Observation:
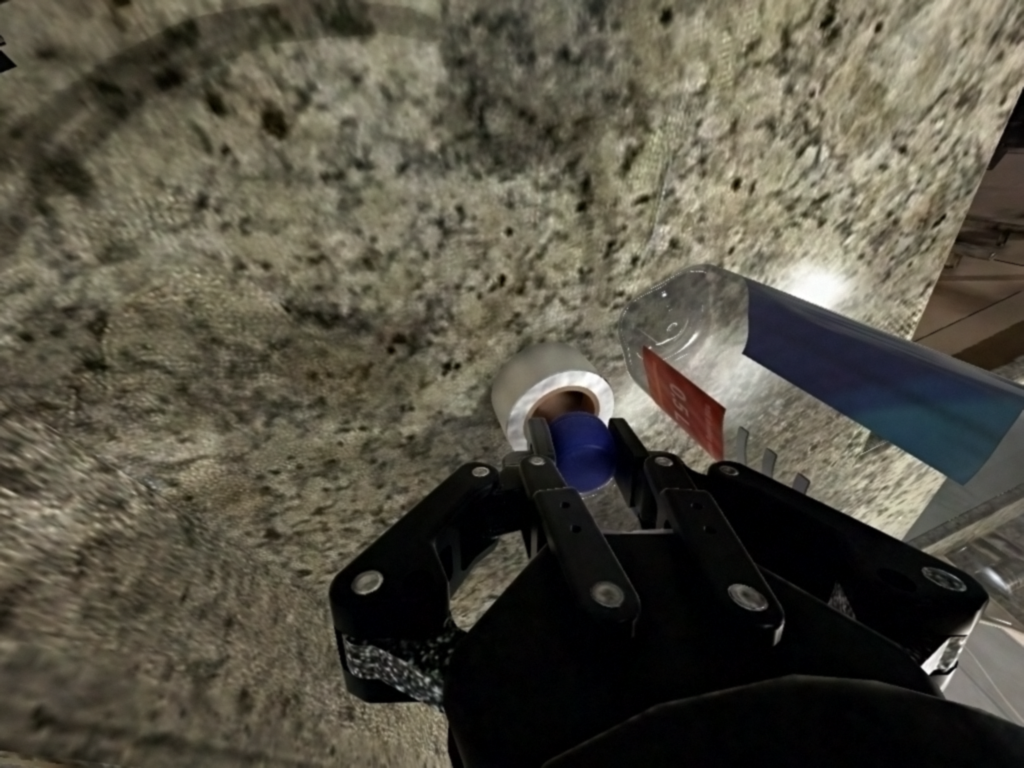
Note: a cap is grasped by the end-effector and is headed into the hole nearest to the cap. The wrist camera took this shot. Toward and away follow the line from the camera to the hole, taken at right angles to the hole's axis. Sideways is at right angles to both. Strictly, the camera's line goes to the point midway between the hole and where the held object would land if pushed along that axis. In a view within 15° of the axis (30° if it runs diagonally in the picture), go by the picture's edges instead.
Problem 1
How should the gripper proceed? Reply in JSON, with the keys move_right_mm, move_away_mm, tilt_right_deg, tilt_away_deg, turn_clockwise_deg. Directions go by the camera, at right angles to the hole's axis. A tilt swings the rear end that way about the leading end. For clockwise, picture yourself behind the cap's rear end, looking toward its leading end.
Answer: {"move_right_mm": -0.3, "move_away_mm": 2.0, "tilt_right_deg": 11, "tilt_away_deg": 11, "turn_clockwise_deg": 0}
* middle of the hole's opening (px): (562, 420)
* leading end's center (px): (574, 437)
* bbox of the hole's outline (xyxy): [528, 390, 594, 447]
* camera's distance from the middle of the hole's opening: 18.5 cm
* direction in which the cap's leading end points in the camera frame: [-0.04, -0.50, 0.87]
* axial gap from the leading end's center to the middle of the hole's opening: 14.8 mm
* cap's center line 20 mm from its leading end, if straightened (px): (594, 468)
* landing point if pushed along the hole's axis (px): (561, 417)
